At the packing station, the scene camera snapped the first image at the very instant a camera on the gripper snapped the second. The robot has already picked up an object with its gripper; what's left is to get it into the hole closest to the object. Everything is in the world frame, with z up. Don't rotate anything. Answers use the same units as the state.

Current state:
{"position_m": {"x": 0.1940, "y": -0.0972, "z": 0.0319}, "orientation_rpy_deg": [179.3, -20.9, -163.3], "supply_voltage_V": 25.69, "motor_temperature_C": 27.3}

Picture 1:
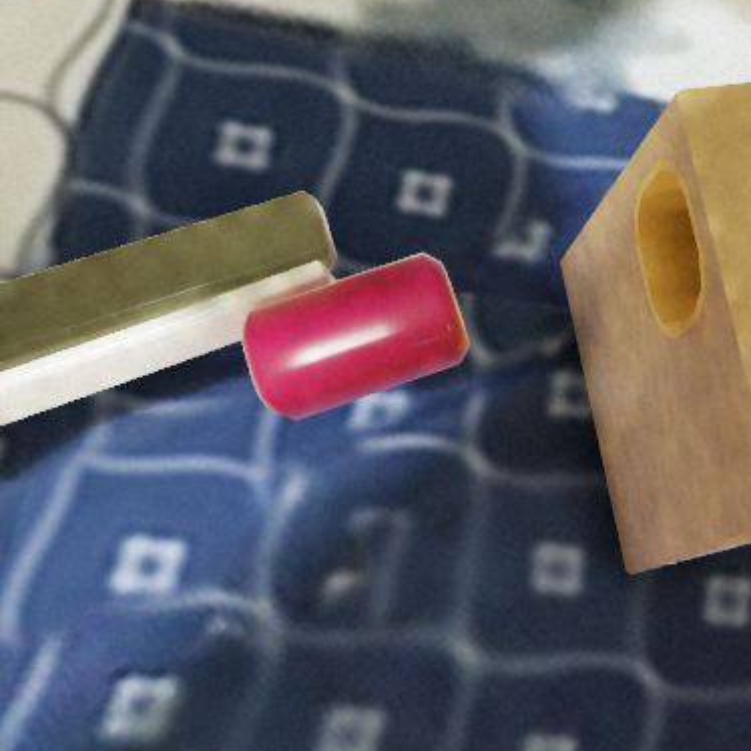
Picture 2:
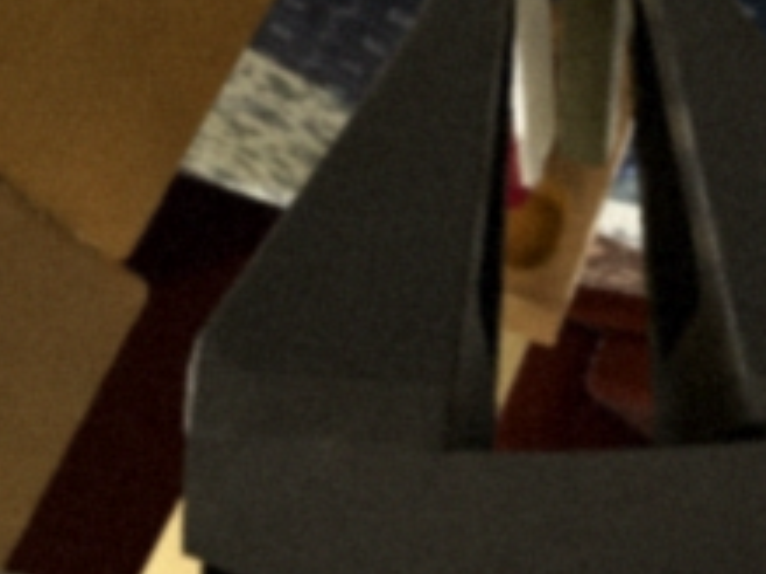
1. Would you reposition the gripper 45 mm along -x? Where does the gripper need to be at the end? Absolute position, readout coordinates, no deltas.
{"x": 0.1490, "y": -0.0972, "z": 0.0319}
